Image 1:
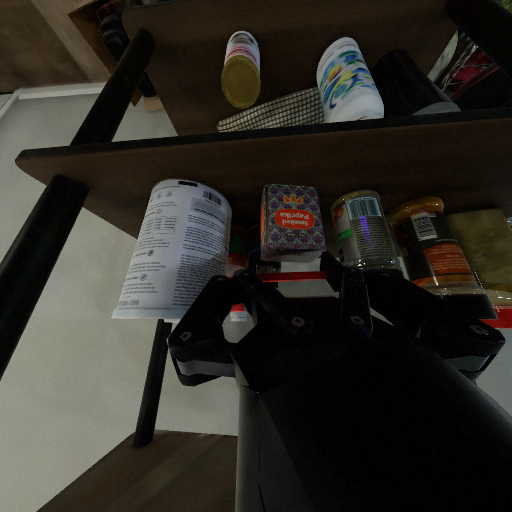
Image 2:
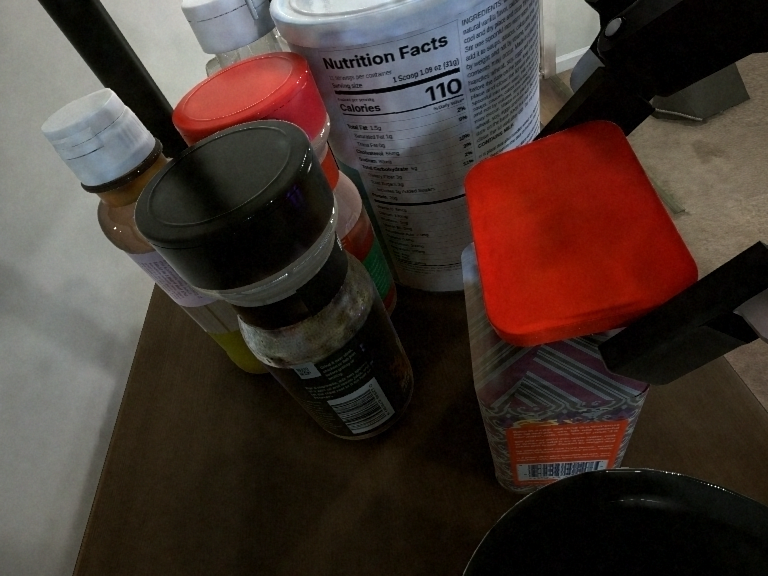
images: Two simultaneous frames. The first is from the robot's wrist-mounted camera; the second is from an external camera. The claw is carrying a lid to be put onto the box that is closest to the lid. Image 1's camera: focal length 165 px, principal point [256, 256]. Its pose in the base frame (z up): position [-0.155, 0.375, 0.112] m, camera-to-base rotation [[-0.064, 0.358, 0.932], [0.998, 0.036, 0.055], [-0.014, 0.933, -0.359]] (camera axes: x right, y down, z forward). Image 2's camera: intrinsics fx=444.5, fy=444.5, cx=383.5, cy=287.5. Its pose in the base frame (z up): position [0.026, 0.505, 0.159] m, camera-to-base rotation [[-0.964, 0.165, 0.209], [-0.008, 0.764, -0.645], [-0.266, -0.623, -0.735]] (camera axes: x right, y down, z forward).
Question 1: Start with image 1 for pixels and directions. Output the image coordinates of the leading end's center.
[288, 273]
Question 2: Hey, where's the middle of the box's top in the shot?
[291, 255]
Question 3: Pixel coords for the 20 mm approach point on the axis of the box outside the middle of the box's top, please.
[292, 273]
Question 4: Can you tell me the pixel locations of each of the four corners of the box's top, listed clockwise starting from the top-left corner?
[264, 245], [329, 248], [311, 262], [260, 261]
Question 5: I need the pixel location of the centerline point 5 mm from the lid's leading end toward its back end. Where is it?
[288, 279]
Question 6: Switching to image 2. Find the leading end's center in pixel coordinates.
[561, 232]
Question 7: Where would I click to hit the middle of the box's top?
[541, 305]
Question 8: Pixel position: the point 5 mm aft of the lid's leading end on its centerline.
[558, 220]
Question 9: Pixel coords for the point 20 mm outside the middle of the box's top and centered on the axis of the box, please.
[541, 260]
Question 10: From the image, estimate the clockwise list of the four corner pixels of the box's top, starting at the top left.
[457, 245], [589, 220], [665, 393], [480, 413]
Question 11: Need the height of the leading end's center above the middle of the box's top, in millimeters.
22.7
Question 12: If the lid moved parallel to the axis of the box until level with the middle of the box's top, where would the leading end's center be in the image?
[559, 285]
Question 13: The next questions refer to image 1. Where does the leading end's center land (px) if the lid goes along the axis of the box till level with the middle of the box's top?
[286, 252]
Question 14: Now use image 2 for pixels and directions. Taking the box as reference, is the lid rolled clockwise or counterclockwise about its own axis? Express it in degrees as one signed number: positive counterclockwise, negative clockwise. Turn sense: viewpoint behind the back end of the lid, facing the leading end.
0
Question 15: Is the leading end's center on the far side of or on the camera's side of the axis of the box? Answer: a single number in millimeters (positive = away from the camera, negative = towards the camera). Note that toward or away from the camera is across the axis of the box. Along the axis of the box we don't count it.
7.6
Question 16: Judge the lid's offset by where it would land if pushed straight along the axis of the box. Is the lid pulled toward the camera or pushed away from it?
pushed
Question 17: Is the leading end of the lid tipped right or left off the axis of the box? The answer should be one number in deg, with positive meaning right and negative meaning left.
9
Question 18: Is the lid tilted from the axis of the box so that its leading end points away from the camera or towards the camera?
Away
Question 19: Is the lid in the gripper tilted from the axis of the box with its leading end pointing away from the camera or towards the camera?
Away
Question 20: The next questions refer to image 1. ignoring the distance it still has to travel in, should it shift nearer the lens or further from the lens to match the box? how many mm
further from the lens, 8.0 mm
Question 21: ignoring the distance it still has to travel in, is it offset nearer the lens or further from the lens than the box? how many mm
nearer the lens, 8.0 mm
